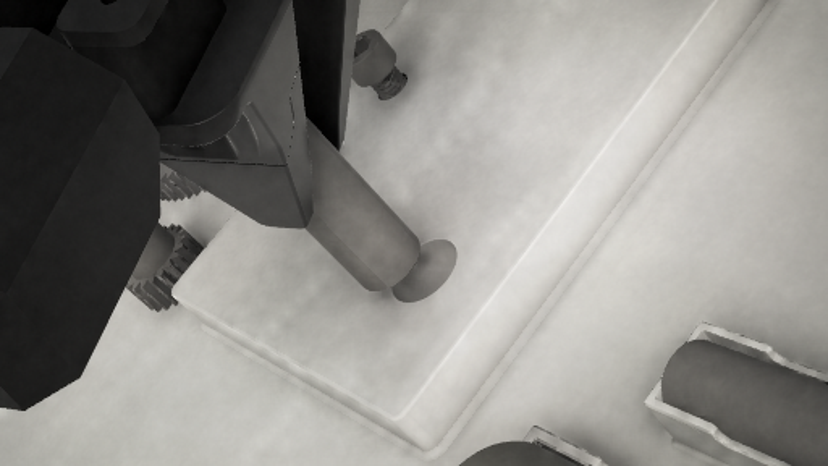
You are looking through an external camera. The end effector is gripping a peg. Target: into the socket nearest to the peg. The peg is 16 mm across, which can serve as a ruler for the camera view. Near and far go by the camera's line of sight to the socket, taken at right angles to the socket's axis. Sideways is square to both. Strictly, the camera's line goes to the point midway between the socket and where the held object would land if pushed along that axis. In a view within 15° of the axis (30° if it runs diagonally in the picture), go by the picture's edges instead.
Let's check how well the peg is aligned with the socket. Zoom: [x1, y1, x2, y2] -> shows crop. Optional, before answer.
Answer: [250, 120, 490, 360]
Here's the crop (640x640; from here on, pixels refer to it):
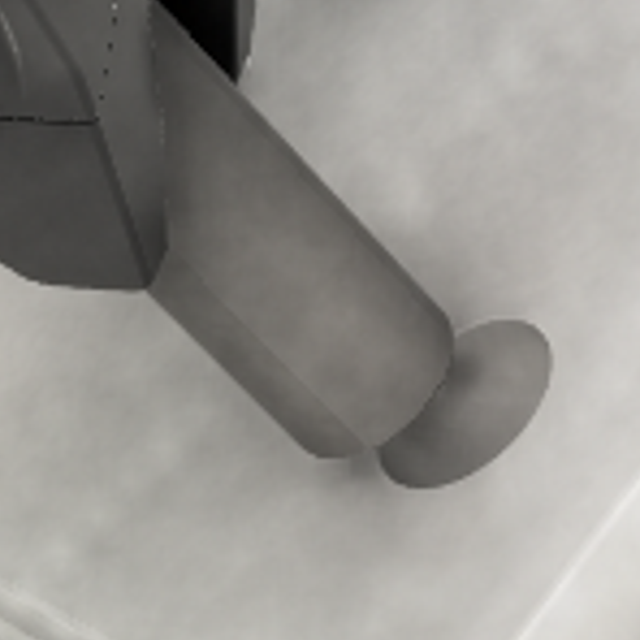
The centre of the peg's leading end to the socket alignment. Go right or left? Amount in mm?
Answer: right, 4.0 mm
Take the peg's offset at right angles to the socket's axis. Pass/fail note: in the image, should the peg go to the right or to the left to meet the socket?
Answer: To the right
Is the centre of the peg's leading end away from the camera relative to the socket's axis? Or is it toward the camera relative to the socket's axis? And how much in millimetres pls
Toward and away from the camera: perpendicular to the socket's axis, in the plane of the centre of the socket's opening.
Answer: away, 4.5 mm
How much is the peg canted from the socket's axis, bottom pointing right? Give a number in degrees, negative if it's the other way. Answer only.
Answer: 0
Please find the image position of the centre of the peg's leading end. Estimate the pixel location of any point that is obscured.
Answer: (374, 381)
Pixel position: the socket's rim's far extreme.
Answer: (421, 358)
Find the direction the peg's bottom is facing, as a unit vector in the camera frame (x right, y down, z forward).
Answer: [0.55, 0.60, 0.59]
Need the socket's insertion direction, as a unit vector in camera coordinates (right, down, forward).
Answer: [0.56, 0.61, 0.56]
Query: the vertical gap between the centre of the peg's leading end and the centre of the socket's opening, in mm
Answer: 4.3 mm
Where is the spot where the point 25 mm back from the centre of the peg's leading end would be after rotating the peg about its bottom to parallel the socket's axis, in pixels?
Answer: (189, 189)
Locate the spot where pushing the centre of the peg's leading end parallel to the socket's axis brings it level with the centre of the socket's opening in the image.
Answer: (404, 413)
